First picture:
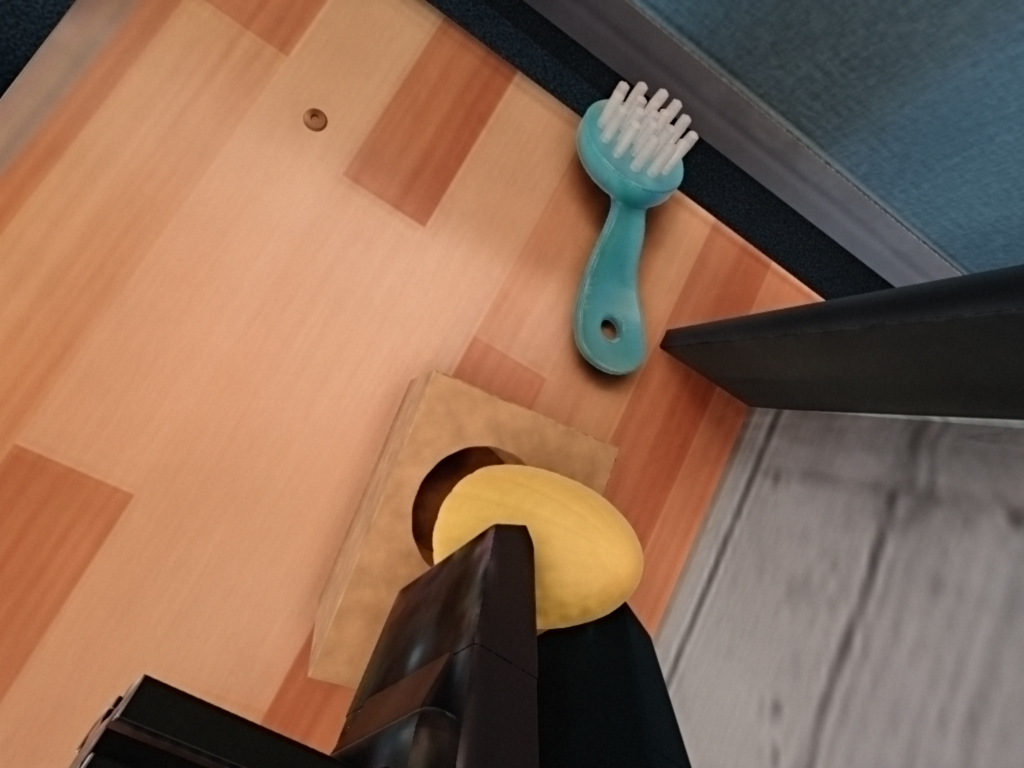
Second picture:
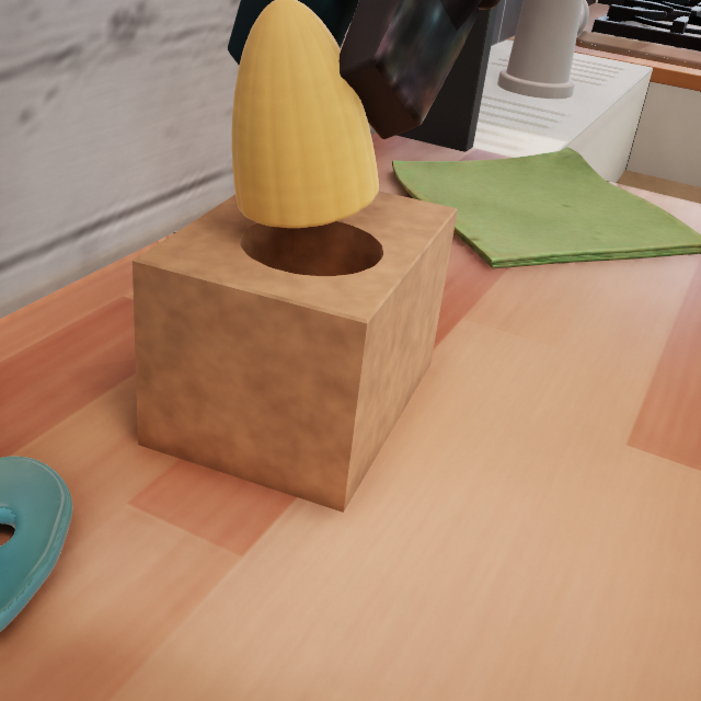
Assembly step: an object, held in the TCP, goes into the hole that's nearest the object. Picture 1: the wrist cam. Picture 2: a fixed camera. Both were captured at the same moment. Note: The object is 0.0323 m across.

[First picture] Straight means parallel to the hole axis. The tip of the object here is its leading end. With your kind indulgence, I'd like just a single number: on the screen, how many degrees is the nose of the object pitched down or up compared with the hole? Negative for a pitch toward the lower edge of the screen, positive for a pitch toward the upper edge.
-7°

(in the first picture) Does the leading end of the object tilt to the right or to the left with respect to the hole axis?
left

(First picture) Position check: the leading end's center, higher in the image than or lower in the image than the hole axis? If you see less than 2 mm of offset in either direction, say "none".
lower

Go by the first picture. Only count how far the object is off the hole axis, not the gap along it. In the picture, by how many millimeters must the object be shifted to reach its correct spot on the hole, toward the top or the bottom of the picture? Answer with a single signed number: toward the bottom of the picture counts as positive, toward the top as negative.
-3.2 mm

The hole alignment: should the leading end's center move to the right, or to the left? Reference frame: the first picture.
left

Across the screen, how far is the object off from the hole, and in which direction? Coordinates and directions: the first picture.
1.8 mm to the right
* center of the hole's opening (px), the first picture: x=480, y=515
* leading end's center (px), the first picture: x=500, y=538
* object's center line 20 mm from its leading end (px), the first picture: x=550, y=548
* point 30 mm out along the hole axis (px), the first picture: x=520, y=546
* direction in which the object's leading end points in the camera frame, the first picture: [-0.49, 0.16, 0.86]
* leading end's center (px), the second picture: x=308, y=194
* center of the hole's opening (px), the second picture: x=312, y=244
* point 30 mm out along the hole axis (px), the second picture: x=323, y=115
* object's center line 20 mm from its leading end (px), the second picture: x=296, y=110
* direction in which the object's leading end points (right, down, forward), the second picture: [0.10, 0.79, 0.61]
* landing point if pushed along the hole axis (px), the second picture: x=304, y=238
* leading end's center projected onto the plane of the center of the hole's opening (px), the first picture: x=488, y=527

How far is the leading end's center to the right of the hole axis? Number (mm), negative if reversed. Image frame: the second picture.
-1.8
